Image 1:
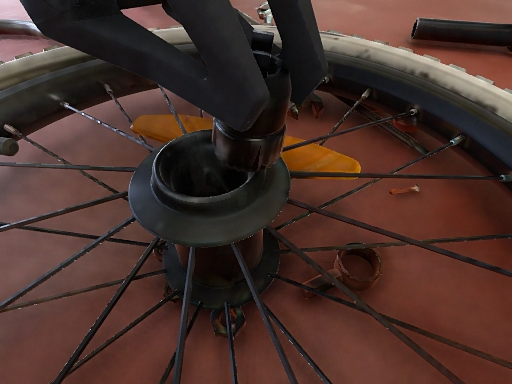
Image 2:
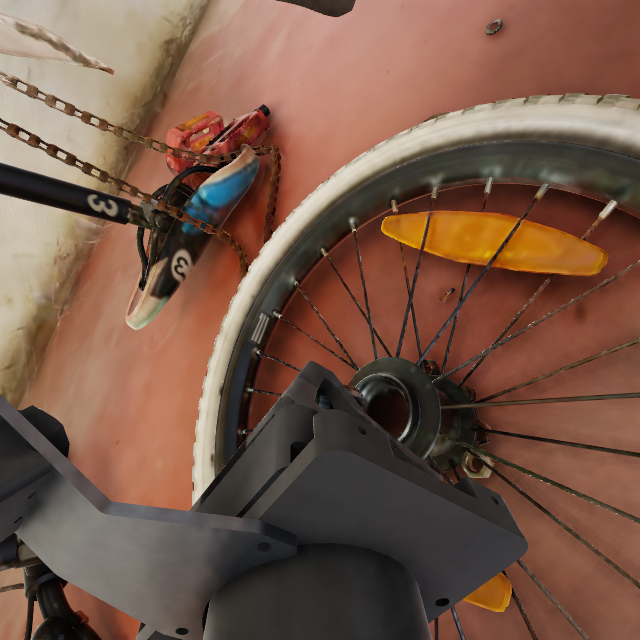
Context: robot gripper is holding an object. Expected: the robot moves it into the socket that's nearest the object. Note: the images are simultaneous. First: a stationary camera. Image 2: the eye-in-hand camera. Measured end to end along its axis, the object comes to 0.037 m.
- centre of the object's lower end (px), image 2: (351, 410)
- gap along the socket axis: 2.9 mm
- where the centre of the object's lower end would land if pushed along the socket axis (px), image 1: (246, 158)
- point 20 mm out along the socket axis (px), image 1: (200, 109)
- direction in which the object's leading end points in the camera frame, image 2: [0.73, 0.27, 0.63]
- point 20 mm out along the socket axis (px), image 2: (353, 406)
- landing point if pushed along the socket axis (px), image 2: (354, 410)
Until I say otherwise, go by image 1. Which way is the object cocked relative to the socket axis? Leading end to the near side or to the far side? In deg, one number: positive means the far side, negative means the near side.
1
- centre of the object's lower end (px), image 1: (246, 151)
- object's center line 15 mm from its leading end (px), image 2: (330, 406)
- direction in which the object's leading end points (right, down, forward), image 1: [-0.13, 0.67, 0.73]
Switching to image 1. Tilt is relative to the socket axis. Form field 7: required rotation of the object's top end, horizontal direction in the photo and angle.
Left, 7°
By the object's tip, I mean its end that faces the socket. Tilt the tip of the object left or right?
Right
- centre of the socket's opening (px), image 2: (376, 411)
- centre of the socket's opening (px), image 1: (207, 159)
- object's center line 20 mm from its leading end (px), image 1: (253, 100)
